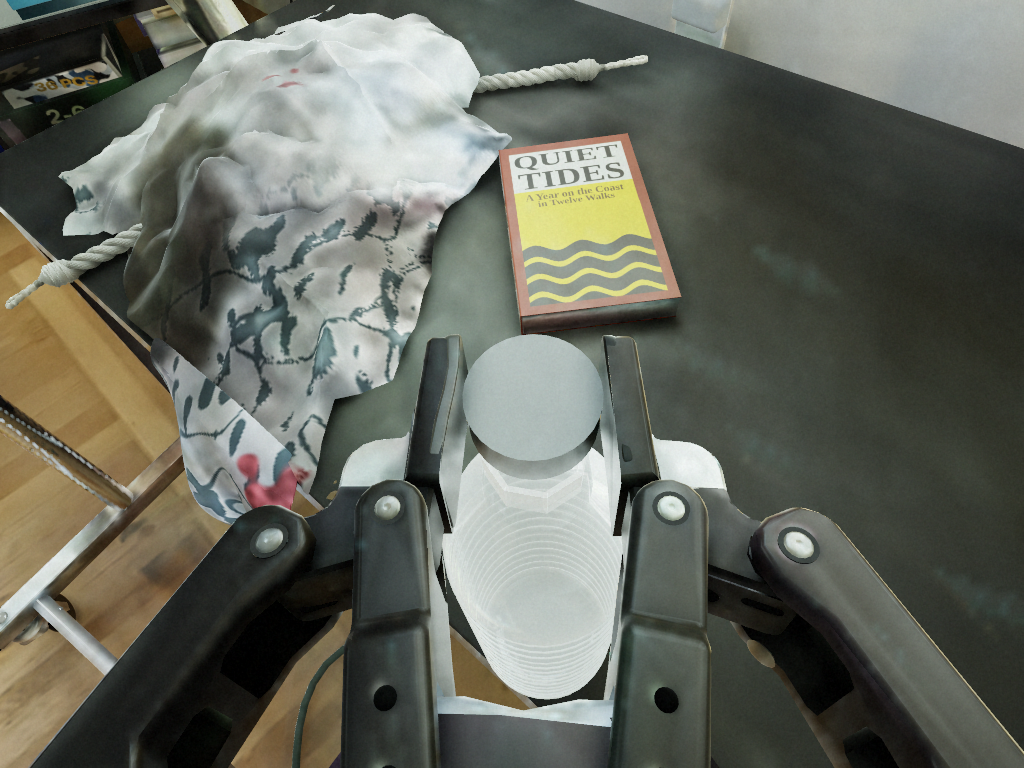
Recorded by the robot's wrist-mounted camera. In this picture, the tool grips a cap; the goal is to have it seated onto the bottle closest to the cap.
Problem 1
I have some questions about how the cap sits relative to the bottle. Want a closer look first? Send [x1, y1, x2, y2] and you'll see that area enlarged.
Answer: [410, 280, 640, 510]
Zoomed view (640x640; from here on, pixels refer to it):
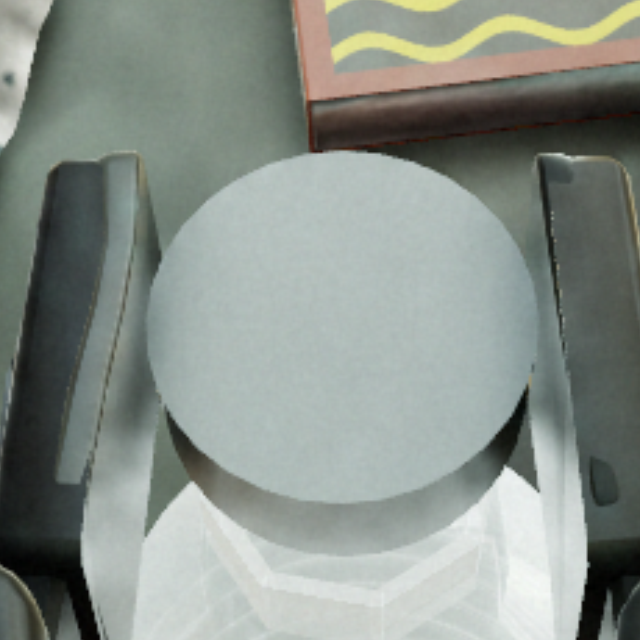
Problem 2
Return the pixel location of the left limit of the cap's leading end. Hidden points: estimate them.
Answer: [163, 391]
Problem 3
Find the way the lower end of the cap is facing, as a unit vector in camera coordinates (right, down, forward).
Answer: [0.05, 0.46, 0.89]
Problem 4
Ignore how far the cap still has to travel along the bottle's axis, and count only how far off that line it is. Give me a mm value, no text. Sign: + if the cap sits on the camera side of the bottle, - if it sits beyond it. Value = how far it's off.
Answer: -6
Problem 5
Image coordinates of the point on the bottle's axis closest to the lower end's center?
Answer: [347, 443]
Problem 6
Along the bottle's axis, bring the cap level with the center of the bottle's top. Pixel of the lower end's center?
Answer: [345, 409]
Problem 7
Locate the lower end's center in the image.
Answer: [344, 382]
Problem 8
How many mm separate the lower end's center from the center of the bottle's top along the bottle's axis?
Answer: 4 mm
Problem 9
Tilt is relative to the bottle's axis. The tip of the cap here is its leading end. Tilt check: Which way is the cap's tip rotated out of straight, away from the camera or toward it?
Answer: The tip is rotated 7° away from the camera.
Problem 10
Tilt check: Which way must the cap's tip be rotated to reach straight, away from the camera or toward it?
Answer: The tip must be rotated 7° toward the camera.
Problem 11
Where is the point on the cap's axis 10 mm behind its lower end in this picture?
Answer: [341, 329]
